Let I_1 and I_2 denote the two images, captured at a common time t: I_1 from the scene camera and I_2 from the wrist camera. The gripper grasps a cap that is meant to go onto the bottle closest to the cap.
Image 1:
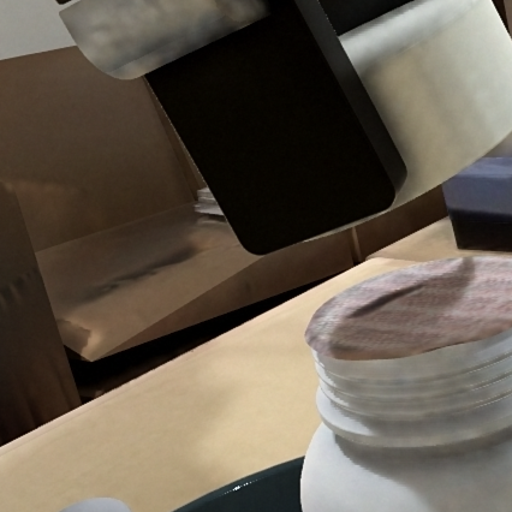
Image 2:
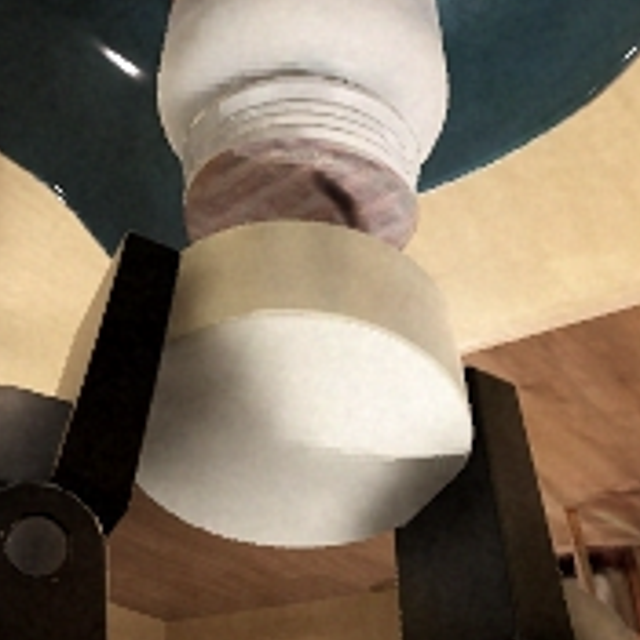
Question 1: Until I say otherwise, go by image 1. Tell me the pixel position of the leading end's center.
(394, 160)
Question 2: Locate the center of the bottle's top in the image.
(428, 301)
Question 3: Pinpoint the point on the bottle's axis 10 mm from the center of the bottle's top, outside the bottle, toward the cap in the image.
(414, 236)
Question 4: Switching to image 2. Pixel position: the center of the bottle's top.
(296, 224)
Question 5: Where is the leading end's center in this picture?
(293, 345)
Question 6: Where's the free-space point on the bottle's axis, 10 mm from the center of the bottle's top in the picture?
(295, 277)
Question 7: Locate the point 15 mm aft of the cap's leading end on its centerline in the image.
(290, 433)
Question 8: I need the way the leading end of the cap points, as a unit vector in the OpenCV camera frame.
[0.05, -0.56, 0.83]
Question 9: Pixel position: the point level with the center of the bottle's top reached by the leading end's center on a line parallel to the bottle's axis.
(296, 222)
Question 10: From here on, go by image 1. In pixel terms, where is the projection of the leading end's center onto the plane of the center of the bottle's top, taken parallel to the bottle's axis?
(426, 301)
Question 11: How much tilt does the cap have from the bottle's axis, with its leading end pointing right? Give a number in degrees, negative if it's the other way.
15
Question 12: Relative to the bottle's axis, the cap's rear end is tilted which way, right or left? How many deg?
Left, 15 degrees
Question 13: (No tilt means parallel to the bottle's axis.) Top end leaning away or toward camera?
toward
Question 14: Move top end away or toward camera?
away
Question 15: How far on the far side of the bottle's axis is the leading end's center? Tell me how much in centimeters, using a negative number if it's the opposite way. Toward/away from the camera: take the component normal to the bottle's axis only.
-0.01
